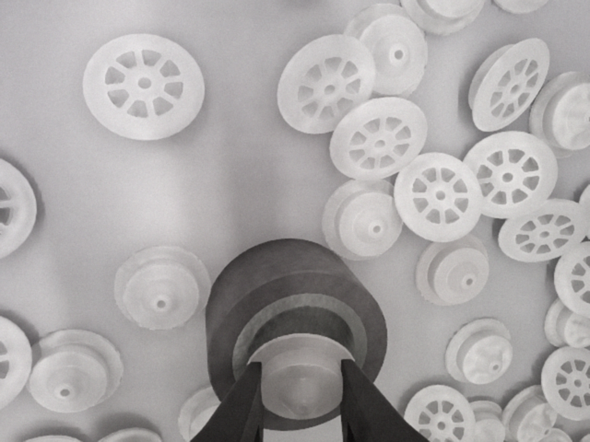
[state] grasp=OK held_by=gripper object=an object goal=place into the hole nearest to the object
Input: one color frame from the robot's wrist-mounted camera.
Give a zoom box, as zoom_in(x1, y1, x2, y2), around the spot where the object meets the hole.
zoom_in(180, 182, 440, 442)
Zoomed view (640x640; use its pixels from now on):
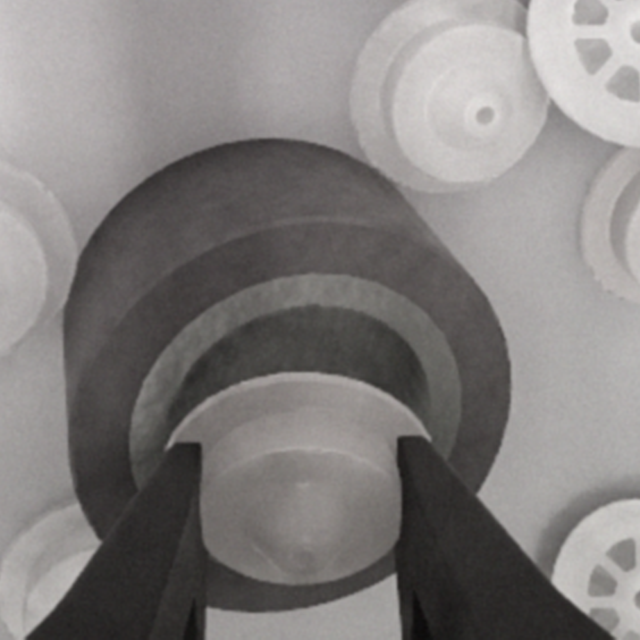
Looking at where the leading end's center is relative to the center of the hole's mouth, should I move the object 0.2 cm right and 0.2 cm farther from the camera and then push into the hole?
Not yet. Swing the object's rear end 15° right and 10° closer to the camera, pivoting on its leading end. Then make that move, and guide it straight in.
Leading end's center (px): (298, 461)
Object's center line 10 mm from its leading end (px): (302, 545)
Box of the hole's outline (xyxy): [163, 304, 430, 543]
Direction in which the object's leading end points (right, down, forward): [-0.02, -0.52, 0.85]
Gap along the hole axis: 0.8 cm
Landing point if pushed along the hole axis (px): (282, 418)
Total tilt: 18°
